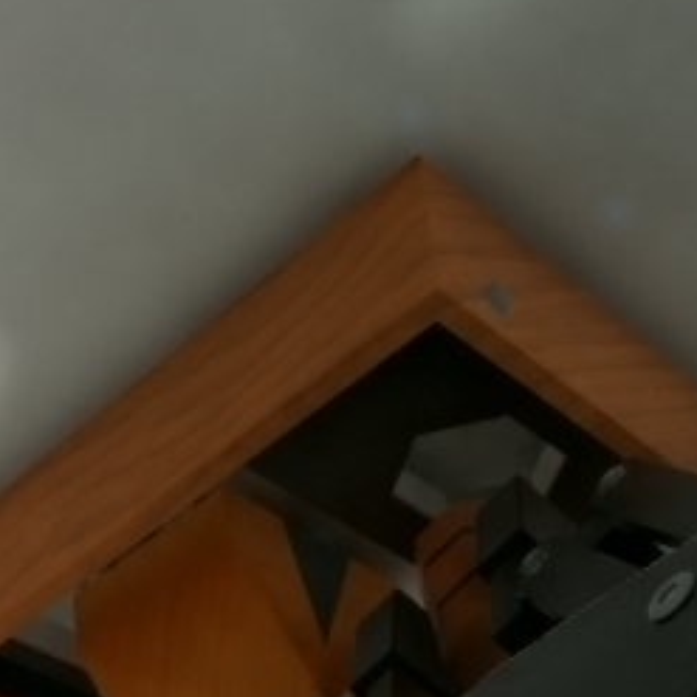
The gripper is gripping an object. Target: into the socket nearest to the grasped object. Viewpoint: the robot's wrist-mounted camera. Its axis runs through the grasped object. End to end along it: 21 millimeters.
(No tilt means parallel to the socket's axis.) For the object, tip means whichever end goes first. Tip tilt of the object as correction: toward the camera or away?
As correction, the tip should be tilted 17° toward the camera.

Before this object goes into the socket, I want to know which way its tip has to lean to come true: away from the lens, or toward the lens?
Toward the lens

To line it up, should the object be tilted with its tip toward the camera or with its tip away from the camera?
Tilt it 17° with its tip toward the camera.

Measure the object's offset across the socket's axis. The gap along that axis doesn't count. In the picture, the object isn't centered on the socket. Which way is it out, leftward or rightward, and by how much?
Leftward, 1 mm

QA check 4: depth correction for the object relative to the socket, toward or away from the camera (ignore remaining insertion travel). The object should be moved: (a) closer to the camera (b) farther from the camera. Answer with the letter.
a

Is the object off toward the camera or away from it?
away

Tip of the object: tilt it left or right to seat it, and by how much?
Right by 6°

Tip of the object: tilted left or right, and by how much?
Left by 6°
